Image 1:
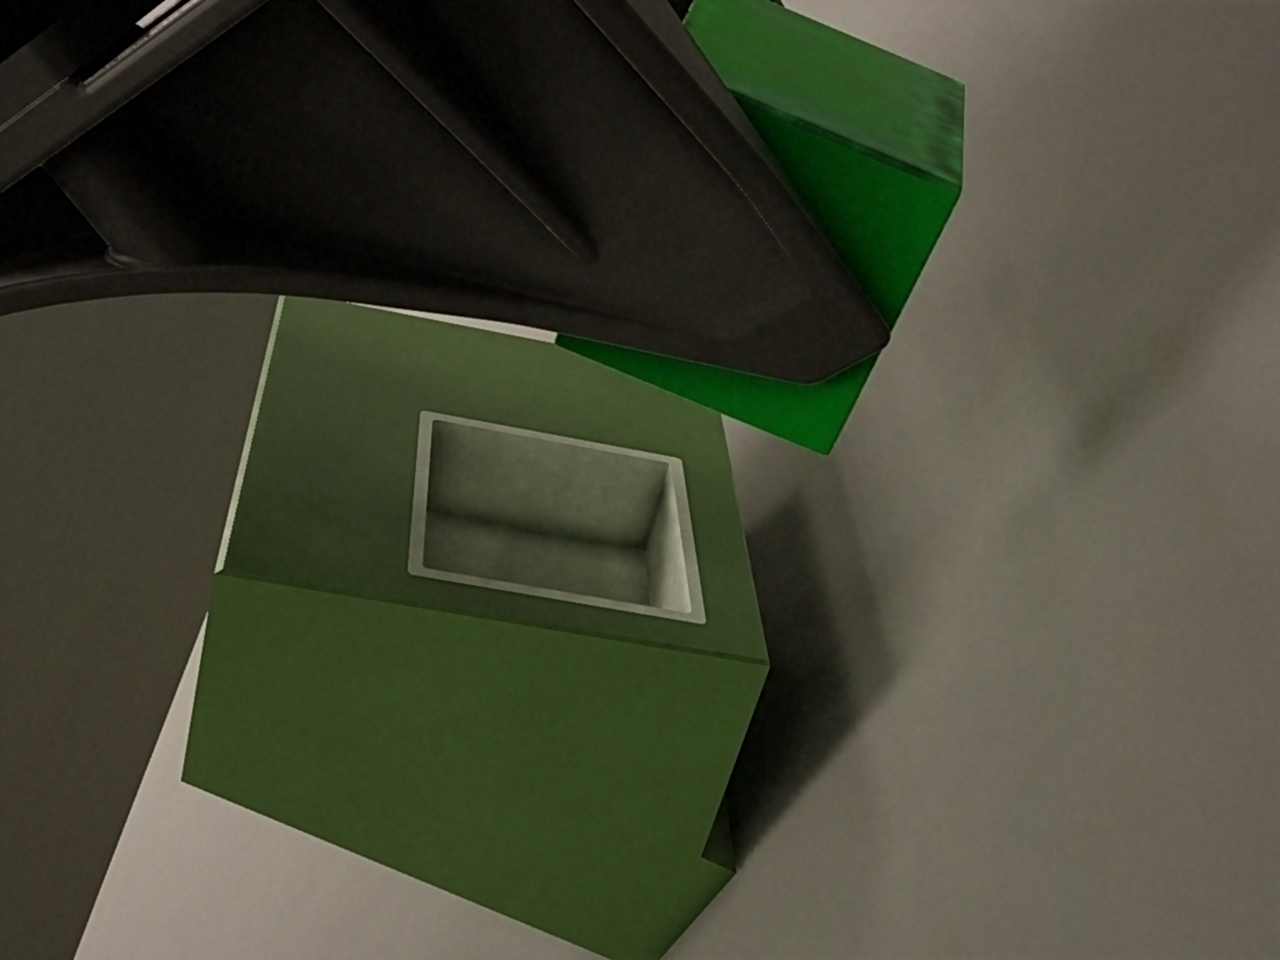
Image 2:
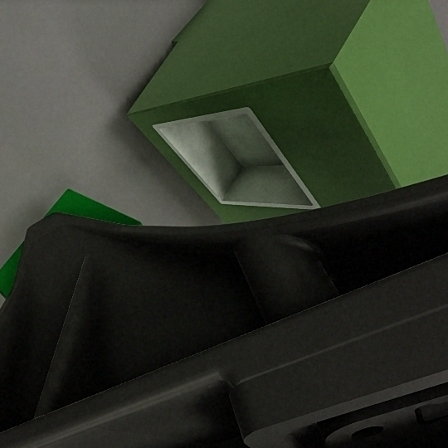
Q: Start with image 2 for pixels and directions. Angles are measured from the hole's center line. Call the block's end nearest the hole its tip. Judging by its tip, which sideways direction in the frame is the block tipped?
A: Right

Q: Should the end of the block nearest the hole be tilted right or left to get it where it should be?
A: left

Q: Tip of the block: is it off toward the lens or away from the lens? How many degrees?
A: Toward the lens, 3°

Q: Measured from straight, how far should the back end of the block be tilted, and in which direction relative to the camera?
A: 3°, toward the camera

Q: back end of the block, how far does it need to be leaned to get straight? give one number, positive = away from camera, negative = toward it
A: -3°

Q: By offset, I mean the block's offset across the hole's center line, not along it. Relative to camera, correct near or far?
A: Near

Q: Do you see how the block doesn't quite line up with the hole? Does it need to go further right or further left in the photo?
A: It needs to go further right.

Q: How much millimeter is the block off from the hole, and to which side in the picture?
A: 14.1 mm to the left

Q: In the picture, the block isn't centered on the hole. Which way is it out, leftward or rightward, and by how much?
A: Leftward, 14.1 mm
